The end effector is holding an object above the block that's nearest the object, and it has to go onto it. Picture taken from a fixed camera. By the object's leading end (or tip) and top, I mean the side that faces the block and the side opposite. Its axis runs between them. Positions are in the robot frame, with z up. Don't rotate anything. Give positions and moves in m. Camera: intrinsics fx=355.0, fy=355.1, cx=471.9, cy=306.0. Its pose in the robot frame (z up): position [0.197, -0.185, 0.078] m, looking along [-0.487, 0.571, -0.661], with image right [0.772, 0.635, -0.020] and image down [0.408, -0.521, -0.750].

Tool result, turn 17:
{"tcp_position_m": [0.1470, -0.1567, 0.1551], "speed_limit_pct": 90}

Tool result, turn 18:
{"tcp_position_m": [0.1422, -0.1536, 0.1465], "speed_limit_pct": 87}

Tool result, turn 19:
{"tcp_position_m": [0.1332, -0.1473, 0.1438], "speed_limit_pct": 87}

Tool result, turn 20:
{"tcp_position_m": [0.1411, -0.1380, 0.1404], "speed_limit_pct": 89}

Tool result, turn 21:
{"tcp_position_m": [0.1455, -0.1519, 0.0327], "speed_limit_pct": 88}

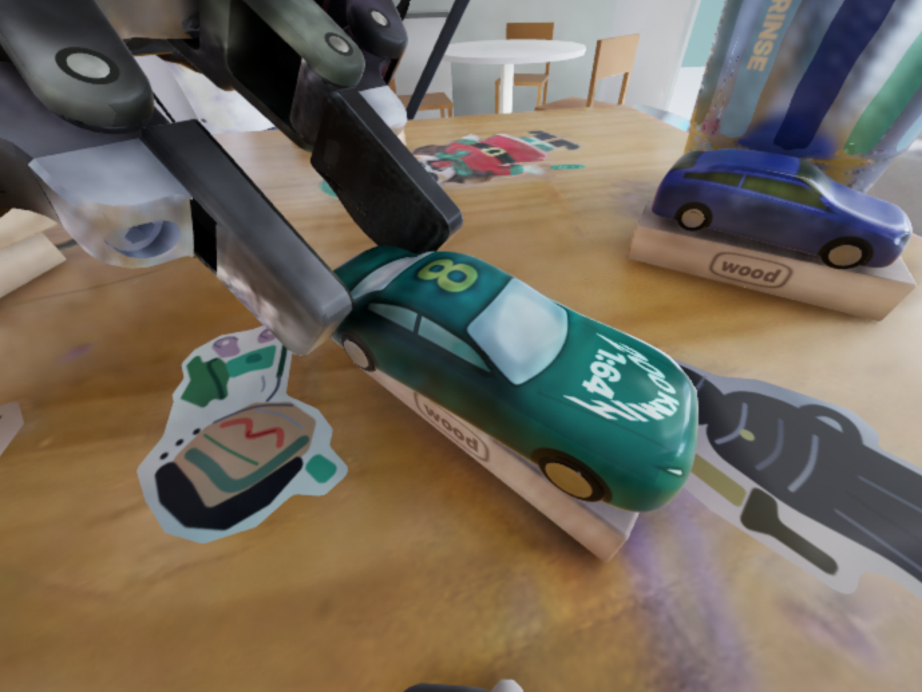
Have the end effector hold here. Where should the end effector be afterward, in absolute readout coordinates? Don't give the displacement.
[0.1455, -0.1519, 0.0327]
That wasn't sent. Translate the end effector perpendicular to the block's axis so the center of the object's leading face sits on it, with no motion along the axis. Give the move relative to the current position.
[-0.0031, 0.0046, 0.0000]
